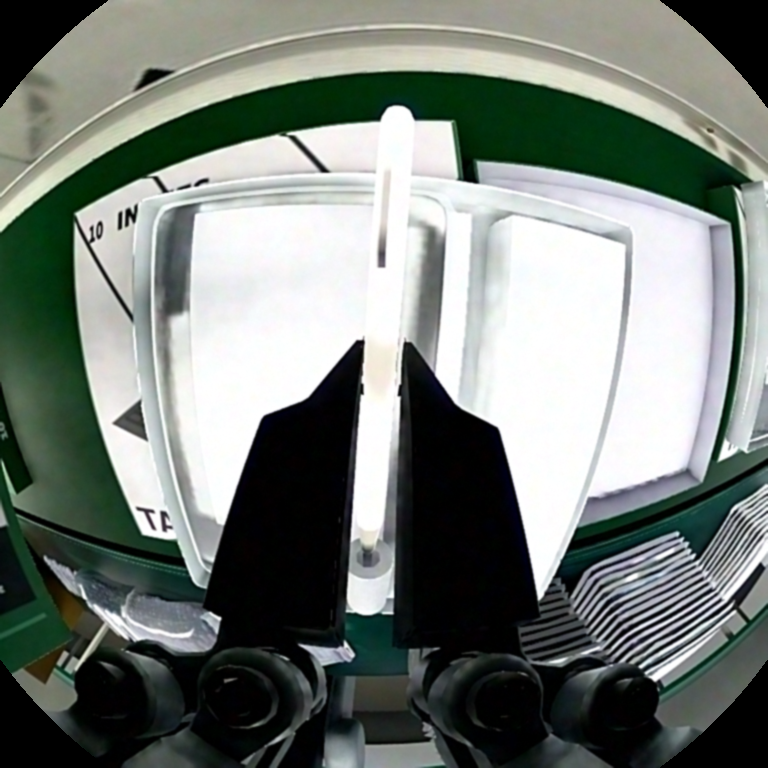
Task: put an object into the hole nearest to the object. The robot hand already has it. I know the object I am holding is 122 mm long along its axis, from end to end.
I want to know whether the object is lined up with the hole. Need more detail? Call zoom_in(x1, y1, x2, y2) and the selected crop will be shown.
zoom_in(290, 490, 450, 650)
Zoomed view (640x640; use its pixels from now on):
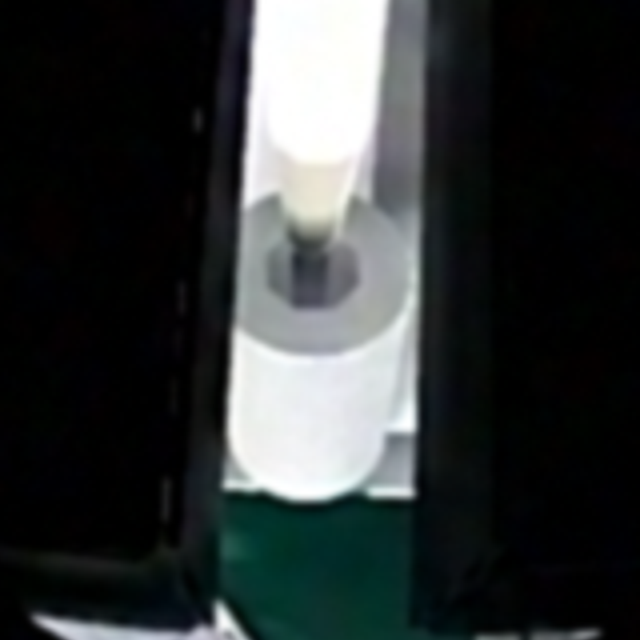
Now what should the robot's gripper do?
Tilt the object's back end 15 degrees toward the camera, pivoting on its leading end. Shift the object 9 mm away from the camera. Then guide it straight in.
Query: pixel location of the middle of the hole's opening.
(312, 269)
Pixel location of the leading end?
(310, 246)
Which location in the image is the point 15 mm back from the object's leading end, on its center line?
(318, 113)
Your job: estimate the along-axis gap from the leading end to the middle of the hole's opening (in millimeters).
22 mm
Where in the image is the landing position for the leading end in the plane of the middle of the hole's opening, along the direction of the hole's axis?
(306, 350)
